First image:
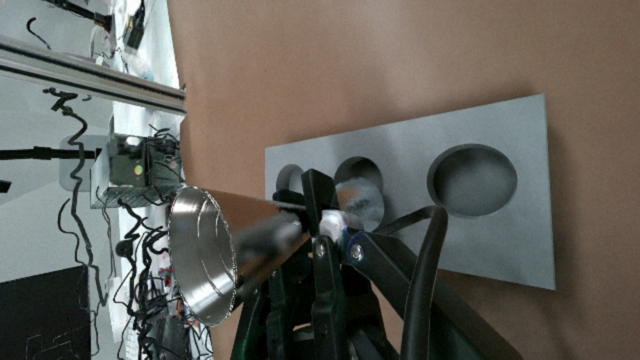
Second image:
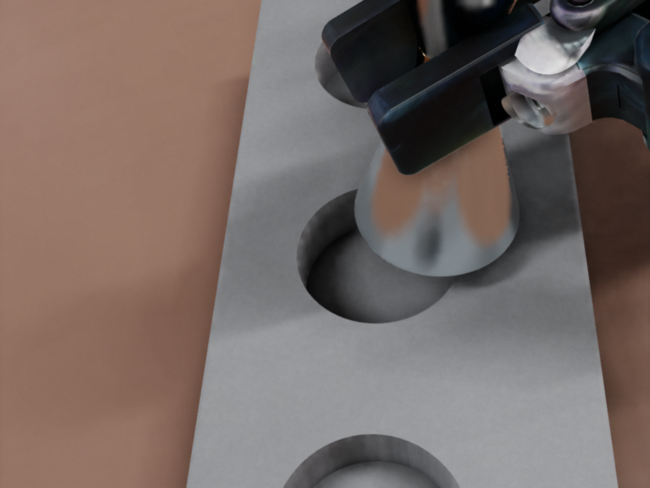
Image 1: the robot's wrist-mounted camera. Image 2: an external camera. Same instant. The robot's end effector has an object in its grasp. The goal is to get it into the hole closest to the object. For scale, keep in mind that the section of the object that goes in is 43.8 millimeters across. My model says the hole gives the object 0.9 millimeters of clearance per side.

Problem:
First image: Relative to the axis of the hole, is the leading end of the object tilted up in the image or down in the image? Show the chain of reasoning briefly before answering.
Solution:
Leading end at (356, 205)
50 mm back along its center line: (315, 217)
If it were straight, that would be at (313, 211)
The difference has a component of 6.8 px down in the image
At about 1.73 px/mm, that's 6.8 / 1.73 = 3.9 mm
Its rear end leans asin(3.9 / 50) = 4° that way, so its leading end points up in the image
Answer: Up
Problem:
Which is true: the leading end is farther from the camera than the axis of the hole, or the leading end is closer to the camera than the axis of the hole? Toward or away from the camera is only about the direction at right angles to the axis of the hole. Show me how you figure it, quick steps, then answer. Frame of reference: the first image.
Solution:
The first image: leading end at (356, 205), hole at (356, 184)
The second image: leading end at (436, 208), hole at (378, 250)
Let g be the gap along the axis, d the offset away from the first image's camera, and s the offset downward in the first image
s ≈ 16.4 mm
In the first image it looks -0.1 mm out along the axis: 0.49 g + 0.87 d - 0.08 s = -0.1
In the second image it looks 9.3 mm out along the axis: 0.56 g - 0.83 d - 0.06 s = 9.3
Solving: g = 11.1 mm, d = -4.9 mm
Answer: Closer
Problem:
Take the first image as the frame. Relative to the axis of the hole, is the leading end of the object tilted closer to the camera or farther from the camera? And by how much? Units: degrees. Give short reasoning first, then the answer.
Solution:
Leading end at (356, 205)
50 mm back along its center line: (315, 217)
If it were straight, that would be at (313, 211)
The difference has a component of 1.5 px closer to the camera
At about 1.32 px/mm, that's 1.5 / 1.32 = 1.1 mm
Its rear end leans asin(1.1 / 50) = 1° that way, so its leading end points farther from the camera
Answer: 1 deg farther
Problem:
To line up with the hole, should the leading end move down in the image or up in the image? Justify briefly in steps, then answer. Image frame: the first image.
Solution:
Leading end at (356, 205), hole at (356, 184)
Gap along the axis ≈ 11.0 mm
Pushed straight in, it lands at (363, 204)
Its miss has a component of 20.5 px down in the image
Scale that way ≈ 1.25 px/mm
Offset = 20.5 / 1.25 = 16.4 mm
Answer: Up
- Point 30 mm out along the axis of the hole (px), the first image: (335, 184)
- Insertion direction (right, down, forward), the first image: [0.62, 0.02, 0.78]
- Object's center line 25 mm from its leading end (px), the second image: (443, 145)
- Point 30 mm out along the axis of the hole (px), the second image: (370, 183)
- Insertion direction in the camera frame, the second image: [0.12, 0.56, 0.82]
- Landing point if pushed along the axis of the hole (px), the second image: (436, 232)
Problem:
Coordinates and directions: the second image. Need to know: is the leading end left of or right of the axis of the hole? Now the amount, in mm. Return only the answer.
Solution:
16.4 mm right
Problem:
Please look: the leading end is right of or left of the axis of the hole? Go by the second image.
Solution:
Right
